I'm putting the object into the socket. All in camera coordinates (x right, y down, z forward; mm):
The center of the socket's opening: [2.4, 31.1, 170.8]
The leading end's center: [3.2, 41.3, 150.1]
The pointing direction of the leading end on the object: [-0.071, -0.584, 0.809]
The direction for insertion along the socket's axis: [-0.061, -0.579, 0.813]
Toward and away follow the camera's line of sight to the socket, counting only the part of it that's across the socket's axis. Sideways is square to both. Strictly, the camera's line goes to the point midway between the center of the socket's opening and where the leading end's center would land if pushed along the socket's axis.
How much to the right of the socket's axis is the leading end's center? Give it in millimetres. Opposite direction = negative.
-0.3

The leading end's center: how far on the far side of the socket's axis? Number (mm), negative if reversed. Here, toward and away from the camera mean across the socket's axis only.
-3.8

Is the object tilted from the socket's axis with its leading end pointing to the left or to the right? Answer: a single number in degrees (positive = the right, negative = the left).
0

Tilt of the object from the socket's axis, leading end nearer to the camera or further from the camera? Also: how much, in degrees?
0°
